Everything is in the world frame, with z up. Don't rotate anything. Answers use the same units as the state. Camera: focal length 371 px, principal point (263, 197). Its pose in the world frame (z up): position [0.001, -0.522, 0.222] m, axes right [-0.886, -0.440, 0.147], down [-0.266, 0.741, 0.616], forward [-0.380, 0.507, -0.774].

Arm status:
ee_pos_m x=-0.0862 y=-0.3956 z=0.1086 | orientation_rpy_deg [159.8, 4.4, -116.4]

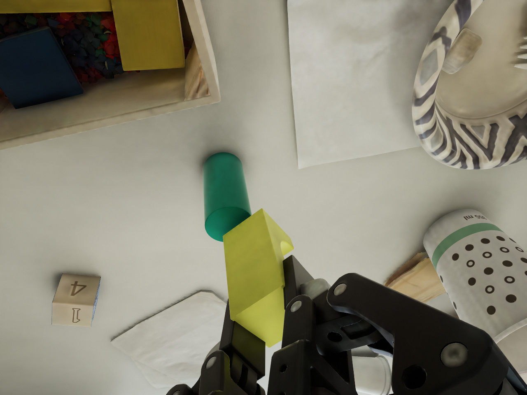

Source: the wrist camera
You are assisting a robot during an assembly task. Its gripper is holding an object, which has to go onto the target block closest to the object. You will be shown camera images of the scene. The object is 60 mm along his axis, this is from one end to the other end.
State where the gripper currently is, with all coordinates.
x=-0.0862 y=-0.3956 z=0.1086
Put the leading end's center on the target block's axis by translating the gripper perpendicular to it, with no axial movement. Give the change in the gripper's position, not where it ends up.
x=0.0157 y=0.0033 z=0.0000
